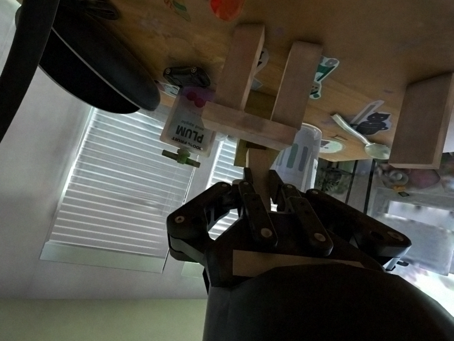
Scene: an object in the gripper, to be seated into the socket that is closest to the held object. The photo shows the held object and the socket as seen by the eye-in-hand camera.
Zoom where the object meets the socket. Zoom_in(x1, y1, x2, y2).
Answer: zoom_in(200, 110, 300, 210)
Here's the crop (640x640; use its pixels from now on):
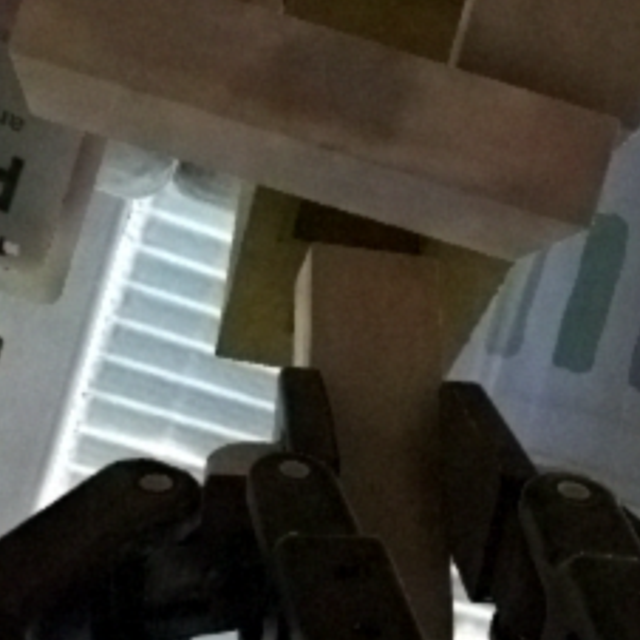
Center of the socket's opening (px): (366, 220)
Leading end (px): (364, 268)
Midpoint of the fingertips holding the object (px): (370, 424)
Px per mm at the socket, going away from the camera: 3.7
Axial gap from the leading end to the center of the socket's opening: 8.8 mm
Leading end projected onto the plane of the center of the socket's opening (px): (366, 236)
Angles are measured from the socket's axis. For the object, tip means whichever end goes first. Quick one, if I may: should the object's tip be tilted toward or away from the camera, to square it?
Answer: Away
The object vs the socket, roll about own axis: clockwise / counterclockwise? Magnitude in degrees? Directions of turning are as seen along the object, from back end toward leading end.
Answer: Clockwise, 1°
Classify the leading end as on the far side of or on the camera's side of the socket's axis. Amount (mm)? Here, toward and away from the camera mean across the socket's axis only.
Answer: Far side, 4.4 mm
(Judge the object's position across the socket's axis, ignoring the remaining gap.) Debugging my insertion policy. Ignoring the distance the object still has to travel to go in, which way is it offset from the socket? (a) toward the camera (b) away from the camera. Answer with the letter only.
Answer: b
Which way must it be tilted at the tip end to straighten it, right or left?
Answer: right
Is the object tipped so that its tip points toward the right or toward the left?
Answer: Its tip points toward the left.
